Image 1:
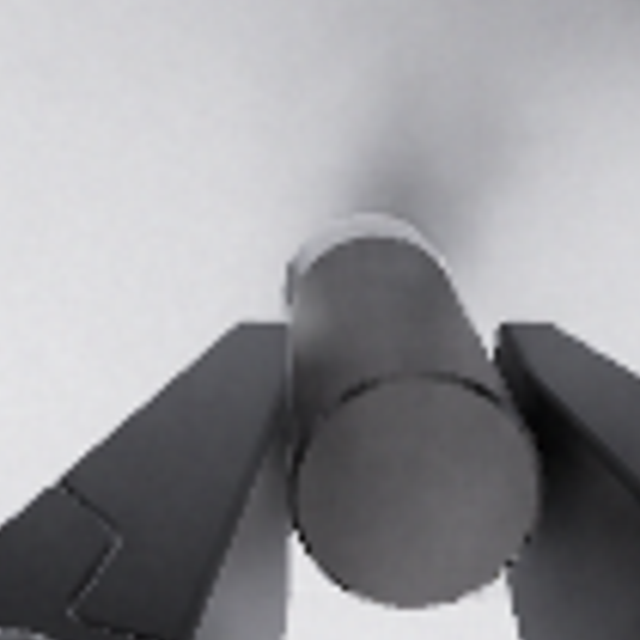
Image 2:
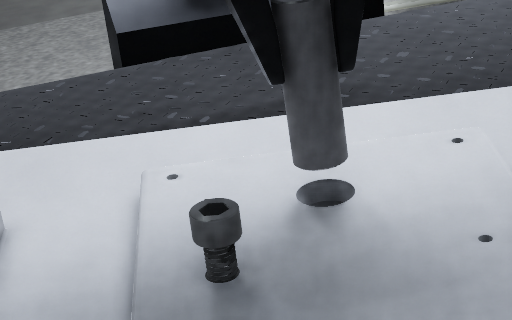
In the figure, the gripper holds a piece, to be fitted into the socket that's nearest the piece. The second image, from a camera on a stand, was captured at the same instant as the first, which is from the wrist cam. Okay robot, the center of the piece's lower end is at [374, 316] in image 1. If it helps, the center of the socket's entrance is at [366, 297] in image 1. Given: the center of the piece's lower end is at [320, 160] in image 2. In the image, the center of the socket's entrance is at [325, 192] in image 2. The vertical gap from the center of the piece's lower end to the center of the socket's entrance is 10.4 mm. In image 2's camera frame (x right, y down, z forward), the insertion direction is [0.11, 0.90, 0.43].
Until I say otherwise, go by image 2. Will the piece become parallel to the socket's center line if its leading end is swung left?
yes
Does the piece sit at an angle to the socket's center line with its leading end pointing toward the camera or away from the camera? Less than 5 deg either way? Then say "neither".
neither
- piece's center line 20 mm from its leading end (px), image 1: [387, 372]
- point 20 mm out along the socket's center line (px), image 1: [372, 328]
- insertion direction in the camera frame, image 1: [-0.02, -0.11, 0.99]
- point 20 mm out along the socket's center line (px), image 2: [319, 130]
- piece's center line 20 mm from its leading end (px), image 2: [312, 95]
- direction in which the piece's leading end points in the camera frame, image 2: [0.14, 0.92, 0.36]
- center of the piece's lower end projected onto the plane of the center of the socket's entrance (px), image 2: [323, 191]
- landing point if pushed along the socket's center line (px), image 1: [371, 301]
